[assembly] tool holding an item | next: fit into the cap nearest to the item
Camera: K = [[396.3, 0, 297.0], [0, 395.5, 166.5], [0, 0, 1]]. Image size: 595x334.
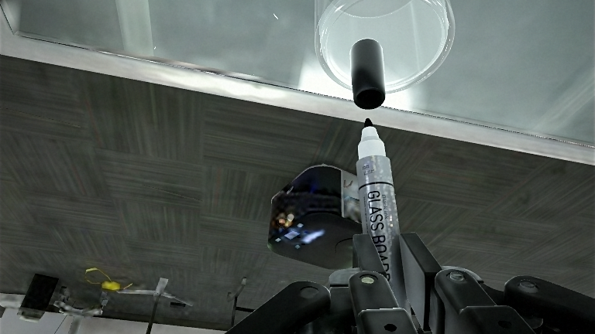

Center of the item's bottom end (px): (367, 118)
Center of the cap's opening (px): (369, 99)
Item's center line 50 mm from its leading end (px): (379, 215)
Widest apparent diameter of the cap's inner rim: 27 px
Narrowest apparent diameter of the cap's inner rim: 19 px
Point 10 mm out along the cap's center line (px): (370, 113)
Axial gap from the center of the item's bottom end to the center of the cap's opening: 1.2 cm
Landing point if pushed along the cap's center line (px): (366, 101)
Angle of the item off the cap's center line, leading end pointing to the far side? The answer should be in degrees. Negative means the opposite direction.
-11
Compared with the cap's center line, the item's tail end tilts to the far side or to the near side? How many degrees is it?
Far side, 11°
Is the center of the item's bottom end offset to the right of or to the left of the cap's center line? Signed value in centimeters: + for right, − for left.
-0.2
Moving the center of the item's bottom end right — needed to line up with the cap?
Yes
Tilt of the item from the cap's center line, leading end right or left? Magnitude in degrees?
Left, 2°
